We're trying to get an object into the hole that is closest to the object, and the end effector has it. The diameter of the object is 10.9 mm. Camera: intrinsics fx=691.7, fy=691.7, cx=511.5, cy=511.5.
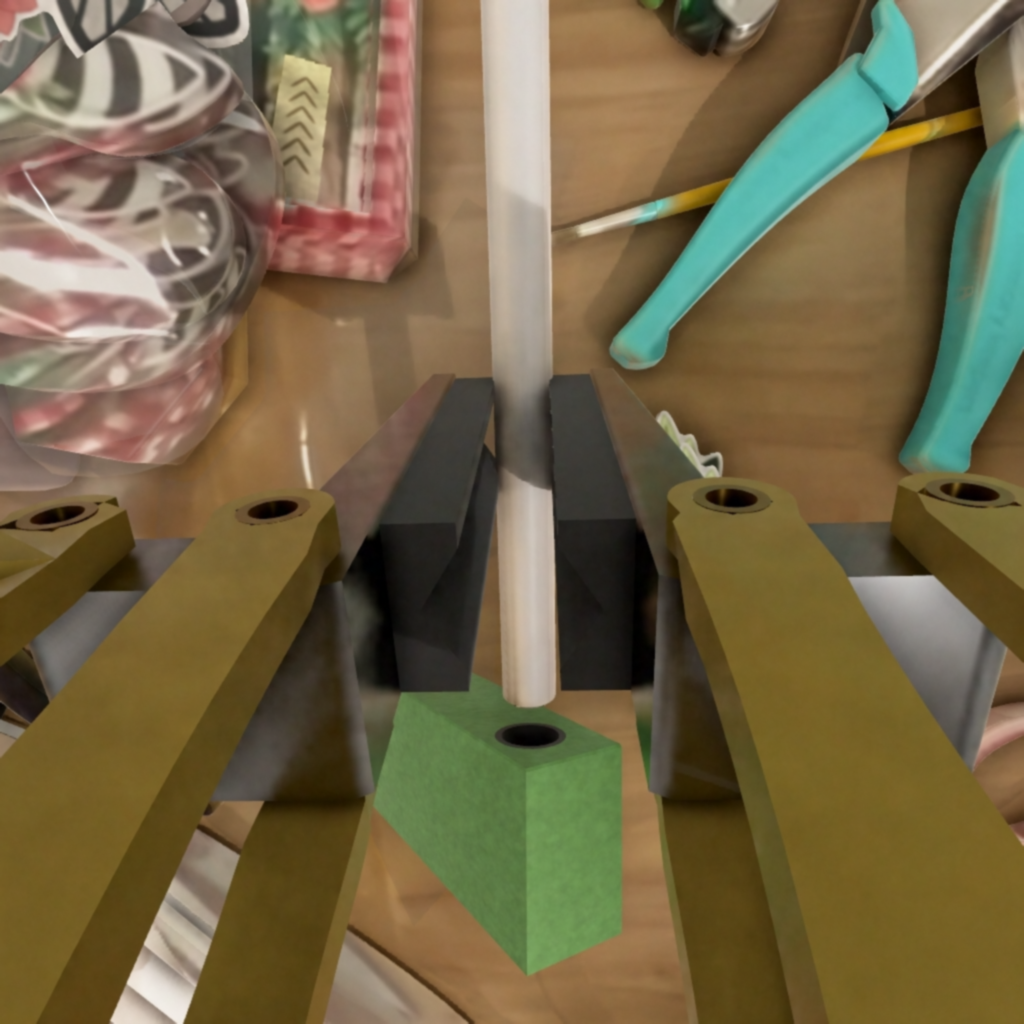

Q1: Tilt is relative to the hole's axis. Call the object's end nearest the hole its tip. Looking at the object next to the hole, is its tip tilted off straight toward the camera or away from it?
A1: Its tip is tilted off away from the camera.
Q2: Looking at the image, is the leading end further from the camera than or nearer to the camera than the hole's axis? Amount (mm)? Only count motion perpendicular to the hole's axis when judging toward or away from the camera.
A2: Further, 3.9 mm
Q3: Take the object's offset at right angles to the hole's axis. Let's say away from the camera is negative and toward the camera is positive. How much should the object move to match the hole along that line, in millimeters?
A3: +3.9 mm
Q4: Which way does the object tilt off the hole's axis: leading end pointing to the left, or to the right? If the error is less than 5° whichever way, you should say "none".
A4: none
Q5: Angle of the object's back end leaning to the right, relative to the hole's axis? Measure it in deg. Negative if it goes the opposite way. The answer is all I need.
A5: -1
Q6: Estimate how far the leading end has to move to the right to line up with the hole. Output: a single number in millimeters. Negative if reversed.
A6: 0.2
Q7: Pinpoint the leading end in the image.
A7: [529, 696]
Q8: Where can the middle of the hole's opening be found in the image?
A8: [530, 735]
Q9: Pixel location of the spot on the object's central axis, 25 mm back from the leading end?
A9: [527, 583]
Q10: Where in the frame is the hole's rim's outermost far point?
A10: [530, 725]
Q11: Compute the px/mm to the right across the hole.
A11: 4.9
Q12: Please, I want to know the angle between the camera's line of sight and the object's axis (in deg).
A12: 60°
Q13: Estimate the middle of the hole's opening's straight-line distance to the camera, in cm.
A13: 14.7 cm
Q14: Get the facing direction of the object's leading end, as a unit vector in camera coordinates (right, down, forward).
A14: [0.03, 0.97, 0.26]
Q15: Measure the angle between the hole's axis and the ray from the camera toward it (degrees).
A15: 70°
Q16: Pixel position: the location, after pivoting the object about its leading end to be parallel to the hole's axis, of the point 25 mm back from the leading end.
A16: [528, 576]
